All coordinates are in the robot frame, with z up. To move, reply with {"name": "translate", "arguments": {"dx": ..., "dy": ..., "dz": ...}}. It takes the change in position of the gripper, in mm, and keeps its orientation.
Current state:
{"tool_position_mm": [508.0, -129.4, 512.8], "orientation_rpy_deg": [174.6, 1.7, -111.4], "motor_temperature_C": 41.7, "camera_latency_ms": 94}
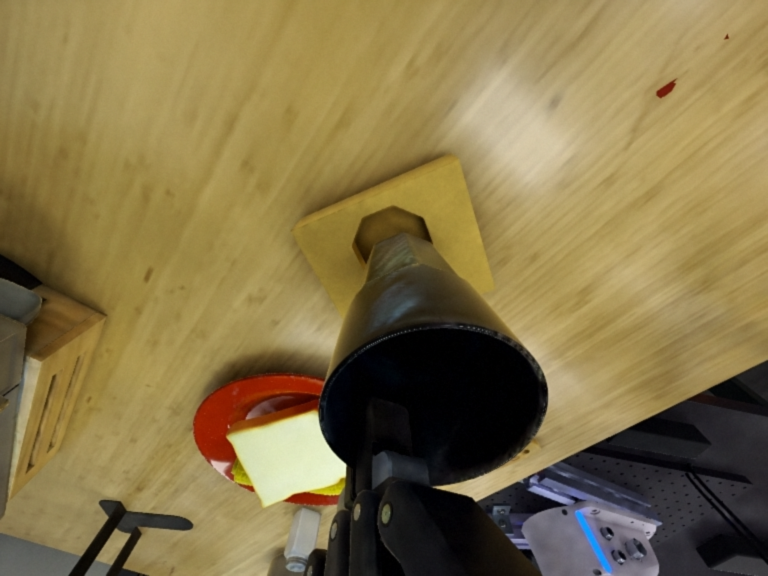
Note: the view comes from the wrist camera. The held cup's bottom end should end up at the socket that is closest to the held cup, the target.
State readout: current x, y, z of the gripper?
[508.0, -129.4, 512.8]
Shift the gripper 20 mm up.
{"name": "translate", "arguments": {"dx": 0.0, "dy": 0.0, "dz": 20.0}}
